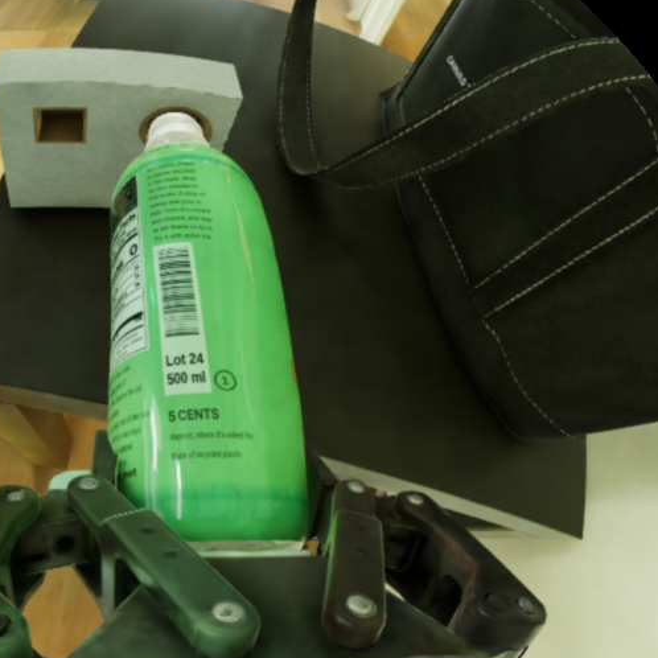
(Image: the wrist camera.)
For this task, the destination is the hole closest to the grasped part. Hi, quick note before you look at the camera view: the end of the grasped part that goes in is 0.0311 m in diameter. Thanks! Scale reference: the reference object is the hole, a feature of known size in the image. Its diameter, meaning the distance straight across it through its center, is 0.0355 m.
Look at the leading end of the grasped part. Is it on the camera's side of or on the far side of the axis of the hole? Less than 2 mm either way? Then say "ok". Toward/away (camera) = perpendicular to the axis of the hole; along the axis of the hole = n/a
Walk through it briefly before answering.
Leading end at (174, 130), hole at (175, 132)
Gap along the axis ≈ 18.2 mm
Pushed straight in, it lands at (172, 110)
Its miss has a component of 22.6 px towards the camera
Scale that way ≈ 1.28 px/mm
Offset = 22.6 / 1.28 = 17.7 mm
So: Camera's side
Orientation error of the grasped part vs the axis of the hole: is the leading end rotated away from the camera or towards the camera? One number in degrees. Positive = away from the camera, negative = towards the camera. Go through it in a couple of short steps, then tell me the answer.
Leading end at (174, 130)
50 mm back along its center line: (182, 192)
If it were straight, that would be at (180, 199)
The difference has a component of 6.0 px towards the camera
At about 1.36 px/mm, that's 6.0 / 1.36 = 4.4 mm
Its tail end leans asin(4.4 / 50) = 5° that way, so its leading end points away from the camera
So: +5
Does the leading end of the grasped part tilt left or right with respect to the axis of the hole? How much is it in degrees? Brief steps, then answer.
Leading end at (174, 130)
50 mm back along its center line: (182, 192)
If it were straight, that would be at (180, 199)
The difference has a component of 2.3 px right
At about 2.22 px/mm, that's 2.3 / 2.22 = 1.0 mm
Its tail end leans asin(1.0 / 50) = 1° that way, so its leading end points left
So: 1° left
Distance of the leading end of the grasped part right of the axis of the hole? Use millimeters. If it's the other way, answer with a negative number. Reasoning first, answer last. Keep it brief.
Leading end at (174, 130), hole at (175, 132)
Gap along the axis ≈ 18.2 mm
Pushed straight in, it lands at (172, 110)
Its miss has a component of 1.0 px left
Scale that way ≈ 1.85 px/mm
Offset = 1.0 / 1.85 = 0.5 mm
So: -0.5
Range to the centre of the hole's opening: 28.9 cm
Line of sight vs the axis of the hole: 42°
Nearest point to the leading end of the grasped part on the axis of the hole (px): (177, 153)
